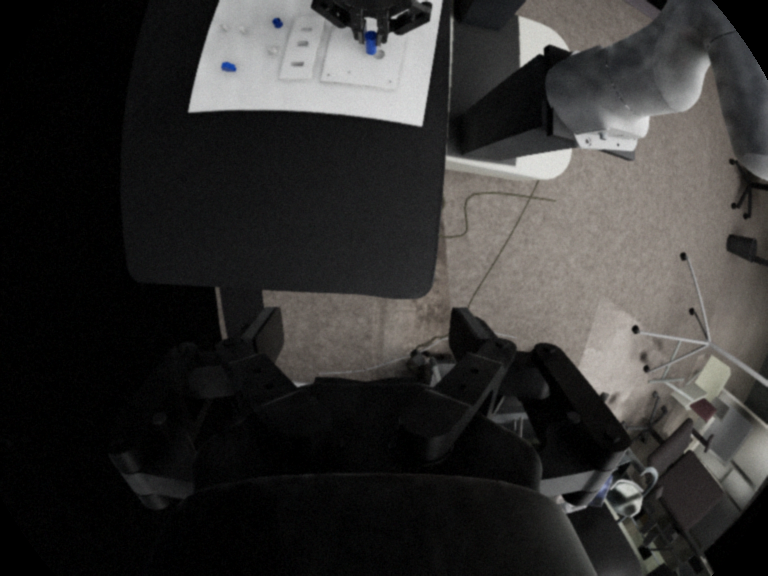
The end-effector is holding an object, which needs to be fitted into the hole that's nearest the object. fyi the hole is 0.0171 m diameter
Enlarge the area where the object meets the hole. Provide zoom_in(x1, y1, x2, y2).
zoom_in(320, 0, 420, 100)
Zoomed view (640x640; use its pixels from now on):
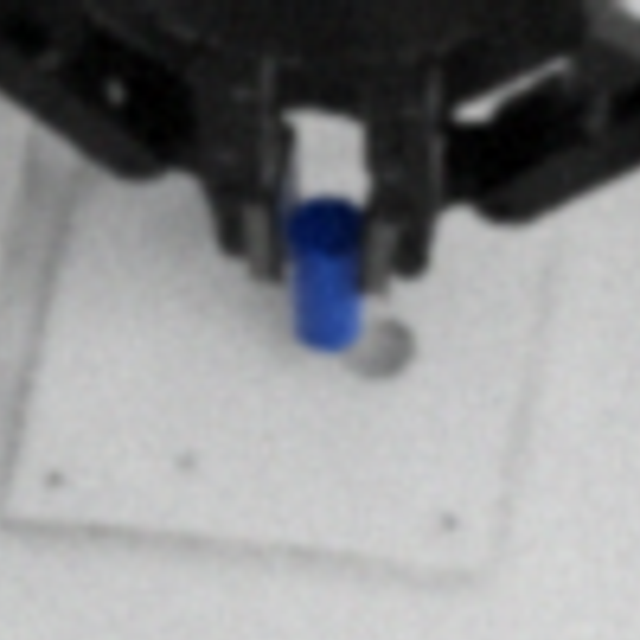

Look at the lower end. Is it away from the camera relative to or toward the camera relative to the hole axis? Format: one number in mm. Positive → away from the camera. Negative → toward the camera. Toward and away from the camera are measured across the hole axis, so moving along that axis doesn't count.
1

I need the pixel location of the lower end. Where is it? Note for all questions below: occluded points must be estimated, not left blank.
x=327, y=323

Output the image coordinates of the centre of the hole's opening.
x=376, y=346

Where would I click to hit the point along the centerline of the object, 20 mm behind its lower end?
x=327, y=285

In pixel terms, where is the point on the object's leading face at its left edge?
x=291, y=324

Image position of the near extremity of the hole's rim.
x=376, y=377

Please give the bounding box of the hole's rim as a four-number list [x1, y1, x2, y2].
[338, 316, 414, 377]

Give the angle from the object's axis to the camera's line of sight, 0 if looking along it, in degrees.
27°

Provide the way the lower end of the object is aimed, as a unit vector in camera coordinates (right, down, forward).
[-0.04, -0.31, 0.95]

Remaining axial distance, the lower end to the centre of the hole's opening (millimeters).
Can't tell exactly at this size: roughly 0 to 16 mm. A closer look would settle it.

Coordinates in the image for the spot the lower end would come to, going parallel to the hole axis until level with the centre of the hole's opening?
x=327, y=341

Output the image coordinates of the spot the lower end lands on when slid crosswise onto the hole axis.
x=377, y=328
